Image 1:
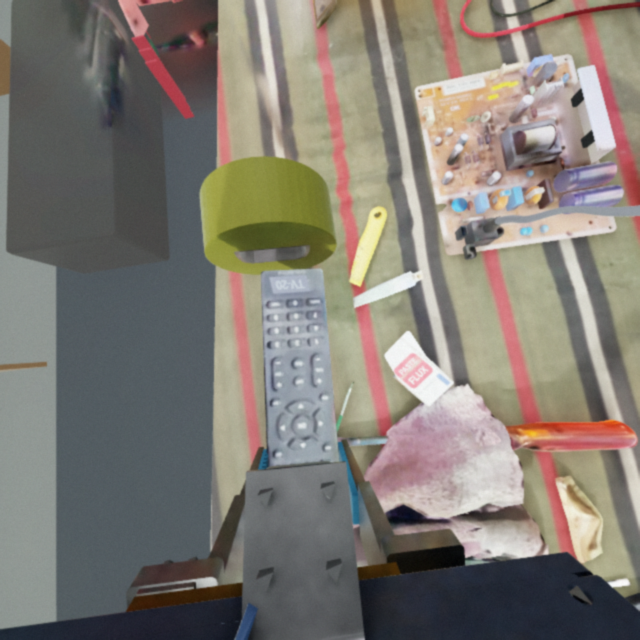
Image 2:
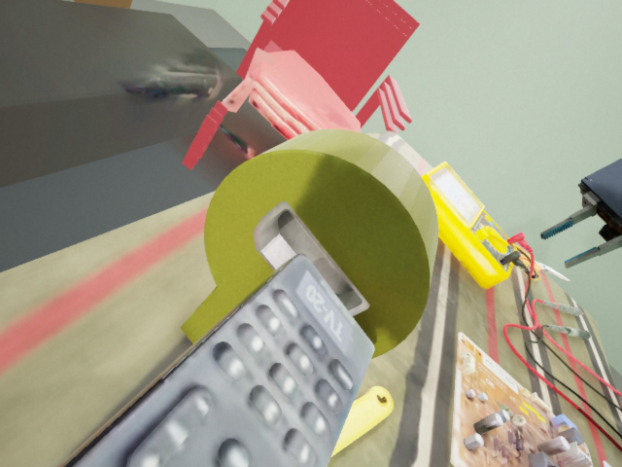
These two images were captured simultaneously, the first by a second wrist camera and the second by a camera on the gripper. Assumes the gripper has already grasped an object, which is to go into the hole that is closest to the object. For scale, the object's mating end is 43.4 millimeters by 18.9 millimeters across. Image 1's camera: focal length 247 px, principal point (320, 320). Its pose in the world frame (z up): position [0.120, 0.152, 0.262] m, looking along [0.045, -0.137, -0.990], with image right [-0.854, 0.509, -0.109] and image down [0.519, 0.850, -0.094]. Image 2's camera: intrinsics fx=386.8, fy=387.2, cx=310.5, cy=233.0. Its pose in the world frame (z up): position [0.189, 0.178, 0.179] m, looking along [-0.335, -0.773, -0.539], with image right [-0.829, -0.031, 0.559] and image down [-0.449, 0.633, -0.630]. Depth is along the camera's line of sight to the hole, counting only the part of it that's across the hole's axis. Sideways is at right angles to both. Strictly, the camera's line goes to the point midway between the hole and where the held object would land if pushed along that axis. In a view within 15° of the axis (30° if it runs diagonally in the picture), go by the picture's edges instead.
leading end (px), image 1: (292, 273)
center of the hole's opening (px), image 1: (274, 255)
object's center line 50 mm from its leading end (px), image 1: (296, 342)
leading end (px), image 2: (320, 309)
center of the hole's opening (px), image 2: (305, 269)
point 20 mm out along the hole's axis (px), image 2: (284, 296)
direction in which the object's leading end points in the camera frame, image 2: [0.39, -0.36, 0.85]
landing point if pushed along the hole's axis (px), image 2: (335, 284)
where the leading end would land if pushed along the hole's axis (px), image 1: (289, 250)

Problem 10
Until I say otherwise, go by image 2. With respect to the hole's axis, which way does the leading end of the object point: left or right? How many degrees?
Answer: right, 3.1°

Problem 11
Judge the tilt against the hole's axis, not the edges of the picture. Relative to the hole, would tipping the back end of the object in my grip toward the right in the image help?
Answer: Yes

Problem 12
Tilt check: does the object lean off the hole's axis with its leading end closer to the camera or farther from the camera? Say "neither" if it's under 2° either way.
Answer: neither

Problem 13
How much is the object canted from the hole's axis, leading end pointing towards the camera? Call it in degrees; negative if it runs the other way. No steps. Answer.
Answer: -1.2

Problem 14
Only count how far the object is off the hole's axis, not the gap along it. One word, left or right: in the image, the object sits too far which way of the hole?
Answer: right

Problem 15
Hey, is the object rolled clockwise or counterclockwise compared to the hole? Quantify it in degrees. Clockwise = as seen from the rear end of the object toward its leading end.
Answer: clockwise, 0.4°

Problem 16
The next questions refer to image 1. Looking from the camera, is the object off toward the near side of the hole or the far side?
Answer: Near side
